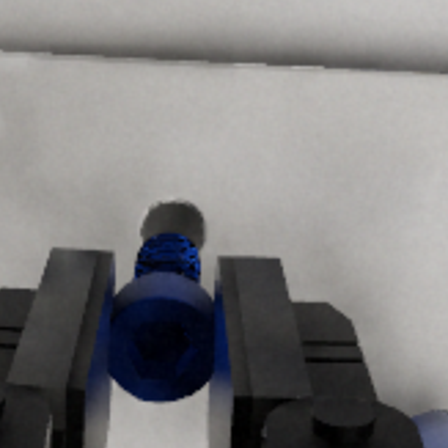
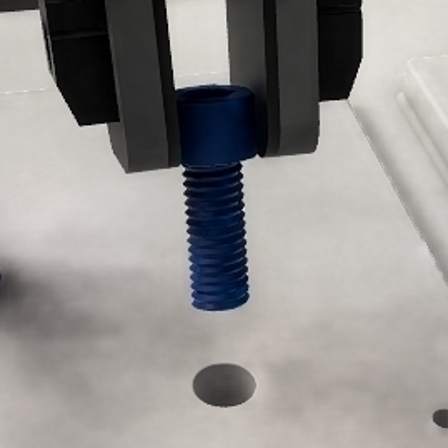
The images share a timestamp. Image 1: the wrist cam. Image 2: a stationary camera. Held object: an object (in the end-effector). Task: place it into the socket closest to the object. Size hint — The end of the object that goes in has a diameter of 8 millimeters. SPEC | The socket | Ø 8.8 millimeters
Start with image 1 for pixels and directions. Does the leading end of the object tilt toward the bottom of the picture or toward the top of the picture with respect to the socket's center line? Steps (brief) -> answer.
Leading end at (168, 261)
20 mm back along its center line: (163, 322)
If it were straight, that would be at (168, 261)
The difference has a component of 61.3 px toward the bottom of the picture
At about 8.93 px/mm, that's 61.3 / 8.93 = 6.9 mm
Its back end leans asin(6.9 / 20) = 20° that way, so its leading end points toward the top of the picture
Final answer: up
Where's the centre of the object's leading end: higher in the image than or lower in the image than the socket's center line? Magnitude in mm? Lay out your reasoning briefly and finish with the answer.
Leading end at (168, 261), socket at (172, 230)
Gap along the axis ≈ 11.7 mm
Pushed straight in, it lands at (168, 262)
Its miss has a component of 31.2 px toward the bottom of the picture
Scale that way ≈ 7.36 px/mm
Offset = 31.2 / 7.36 = 4.2 mm
Final answer: lower, 4.2 mm
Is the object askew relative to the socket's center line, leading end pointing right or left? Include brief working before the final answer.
Leading end at (168, 261)
20 mm back along its center line: (163, 322)
If it were straight, that would be at (168, 261)
The difference has a component of 5.6 px left
At about 9.02 px/mm, that's 5.6 / 9.02 = 0.6 mm
Its back end leans asin(0.6 / 20) = 2° that way, so its leading end points right
Final answer: right
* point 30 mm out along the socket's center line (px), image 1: (174, 223)
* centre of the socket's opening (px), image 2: (224, 384)
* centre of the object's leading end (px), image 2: (220, 301)
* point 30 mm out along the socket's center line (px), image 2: (224, 209)
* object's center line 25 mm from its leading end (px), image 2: (209, 118)
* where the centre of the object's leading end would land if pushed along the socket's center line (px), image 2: (221, 364)
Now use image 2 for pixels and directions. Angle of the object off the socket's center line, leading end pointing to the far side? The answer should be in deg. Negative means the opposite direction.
-20
